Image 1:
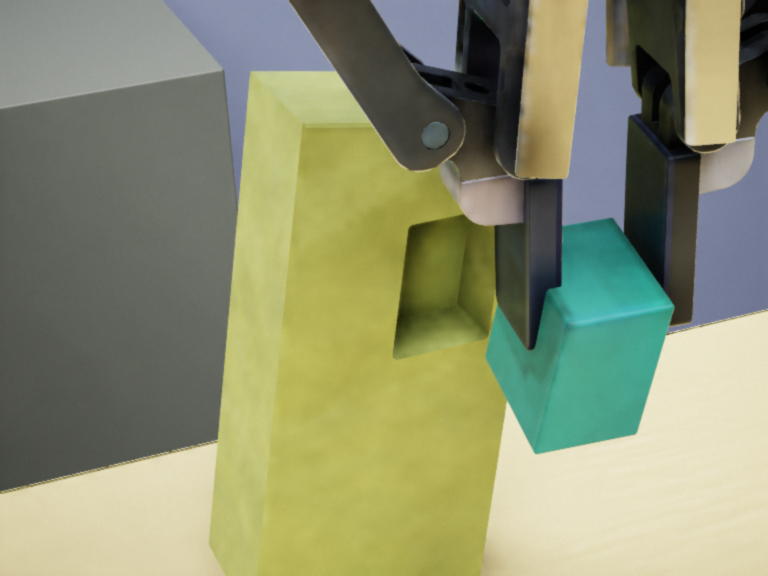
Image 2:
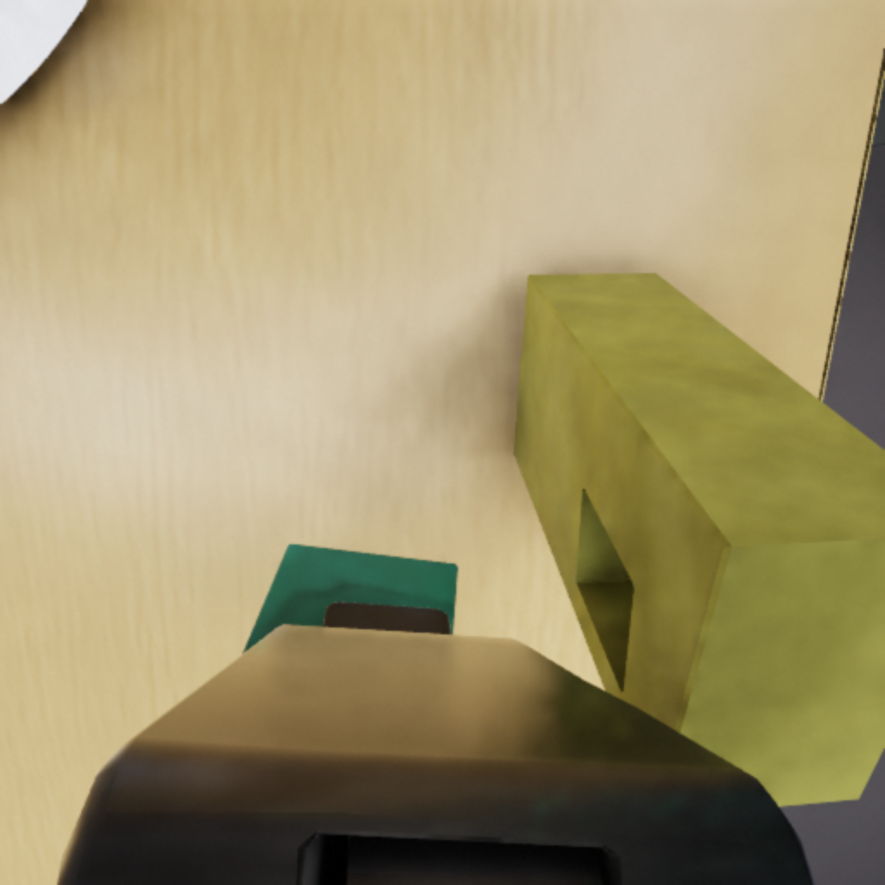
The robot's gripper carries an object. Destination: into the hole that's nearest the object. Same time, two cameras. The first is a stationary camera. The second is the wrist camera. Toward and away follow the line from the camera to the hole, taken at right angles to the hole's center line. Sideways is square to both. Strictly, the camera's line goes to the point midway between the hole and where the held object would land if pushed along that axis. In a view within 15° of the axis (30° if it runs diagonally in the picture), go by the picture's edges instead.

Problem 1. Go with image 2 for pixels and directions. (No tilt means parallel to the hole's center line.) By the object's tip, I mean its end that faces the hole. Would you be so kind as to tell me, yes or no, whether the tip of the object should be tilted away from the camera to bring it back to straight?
Yes
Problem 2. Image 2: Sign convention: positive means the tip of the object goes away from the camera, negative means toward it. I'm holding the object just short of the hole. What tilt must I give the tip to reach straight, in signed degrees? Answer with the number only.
5
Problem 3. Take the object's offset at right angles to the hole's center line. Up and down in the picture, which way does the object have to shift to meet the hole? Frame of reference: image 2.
Up
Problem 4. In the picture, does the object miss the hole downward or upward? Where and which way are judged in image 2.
It misses downward in the picture.
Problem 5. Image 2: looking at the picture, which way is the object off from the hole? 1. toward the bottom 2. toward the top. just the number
1
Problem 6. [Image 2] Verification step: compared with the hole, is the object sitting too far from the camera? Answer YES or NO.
NO
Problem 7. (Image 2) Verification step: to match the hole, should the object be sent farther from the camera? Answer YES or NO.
YES
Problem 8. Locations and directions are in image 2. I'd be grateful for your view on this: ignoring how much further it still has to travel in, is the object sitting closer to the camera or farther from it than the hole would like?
closer
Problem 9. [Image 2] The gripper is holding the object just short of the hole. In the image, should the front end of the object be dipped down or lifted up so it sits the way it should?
up
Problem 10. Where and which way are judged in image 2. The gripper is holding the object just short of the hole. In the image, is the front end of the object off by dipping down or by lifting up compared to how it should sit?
down
